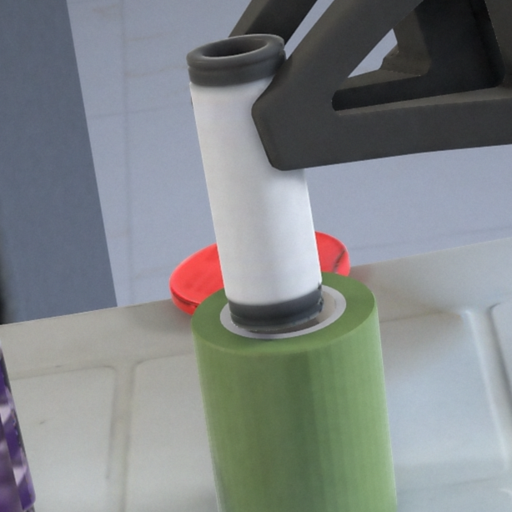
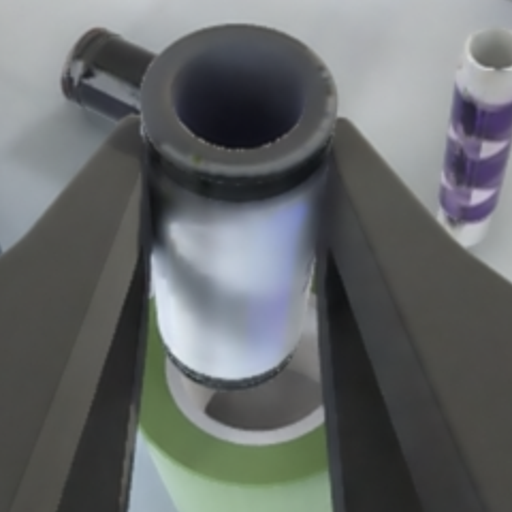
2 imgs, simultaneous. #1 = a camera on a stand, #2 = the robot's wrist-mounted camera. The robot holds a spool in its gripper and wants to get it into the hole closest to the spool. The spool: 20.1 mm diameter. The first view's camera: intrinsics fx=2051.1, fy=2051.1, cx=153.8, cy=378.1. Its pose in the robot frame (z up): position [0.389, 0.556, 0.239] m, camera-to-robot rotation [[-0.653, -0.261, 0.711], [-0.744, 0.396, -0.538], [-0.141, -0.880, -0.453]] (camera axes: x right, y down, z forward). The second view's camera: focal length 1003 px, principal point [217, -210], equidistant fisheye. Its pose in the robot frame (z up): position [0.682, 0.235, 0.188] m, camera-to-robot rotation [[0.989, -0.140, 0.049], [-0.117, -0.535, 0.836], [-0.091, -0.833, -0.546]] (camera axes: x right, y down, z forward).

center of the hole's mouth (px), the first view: [282, 309]
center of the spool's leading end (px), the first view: [277, 313]
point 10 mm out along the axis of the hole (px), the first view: [277, 266]
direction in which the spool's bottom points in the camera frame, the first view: [0.17, 0.91, 0.37]
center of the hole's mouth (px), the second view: [259, 360]
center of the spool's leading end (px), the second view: [230, 331]
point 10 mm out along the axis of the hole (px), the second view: [255, 330]
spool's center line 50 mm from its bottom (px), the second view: [237, 134]
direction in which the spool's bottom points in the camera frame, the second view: [0.00, 0.82, 0.57]
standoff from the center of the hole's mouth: 0.20 cm
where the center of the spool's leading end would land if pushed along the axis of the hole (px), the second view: [231, 337]
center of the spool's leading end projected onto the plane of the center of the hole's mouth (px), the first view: [279, 321]
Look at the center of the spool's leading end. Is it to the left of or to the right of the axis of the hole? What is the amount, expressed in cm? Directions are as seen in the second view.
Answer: left, 0.33 cm
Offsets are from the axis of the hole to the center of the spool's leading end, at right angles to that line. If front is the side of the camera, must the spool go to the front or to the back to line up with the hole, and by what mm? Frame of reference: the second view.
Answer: To the front, 4.5 mm.
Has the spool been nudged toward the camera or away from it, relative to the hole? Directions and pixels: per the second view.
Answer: Away from it
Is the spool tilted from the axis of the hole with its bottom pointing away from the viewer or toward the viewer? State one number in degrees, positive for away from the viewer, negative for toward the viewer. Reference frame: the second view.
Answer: 2
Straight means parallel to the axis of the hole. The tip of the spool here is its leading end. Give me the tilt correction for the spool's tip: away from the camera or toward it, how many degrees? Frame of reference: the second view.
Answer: Toward the camera, 2°
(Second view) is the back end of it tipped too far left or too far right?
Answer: right
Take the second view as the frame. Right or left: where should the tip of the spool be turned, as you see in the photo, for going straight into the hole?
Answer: right
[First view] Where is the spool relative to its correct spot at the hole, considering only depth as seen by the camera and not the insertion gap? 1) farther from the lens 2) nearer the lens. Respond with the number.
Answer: 2
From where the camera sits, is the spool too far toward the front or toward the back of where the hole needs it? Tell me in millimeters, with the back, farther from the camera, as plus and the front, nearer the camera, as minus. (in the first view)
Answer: -5.5 mm
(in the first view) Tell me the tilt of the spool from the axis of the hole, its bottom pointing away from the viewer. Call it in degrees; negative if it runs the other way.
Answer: -5
